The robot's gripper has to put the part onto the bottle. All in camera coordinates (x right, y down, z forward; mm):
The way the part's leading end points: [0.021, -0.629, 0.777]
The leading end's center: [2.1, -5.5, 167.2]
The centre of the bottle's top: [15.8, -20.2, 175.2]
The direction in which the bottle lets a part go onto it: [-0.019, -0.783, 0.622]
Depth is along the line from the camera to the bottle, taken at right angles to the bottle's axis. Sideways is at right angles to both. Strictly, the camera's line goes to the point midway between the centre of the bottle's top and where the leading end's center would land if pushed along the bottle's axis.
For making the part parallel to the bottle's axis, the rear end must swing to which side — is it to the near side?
No
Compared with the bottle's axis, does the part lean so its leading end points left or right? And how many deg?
Right, 1 degree
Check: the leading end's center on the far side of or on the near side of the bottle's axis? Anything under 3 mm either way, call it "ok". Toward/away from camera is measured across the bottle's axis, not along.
ok
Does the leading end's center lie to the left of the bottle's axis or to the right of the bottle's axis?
Left
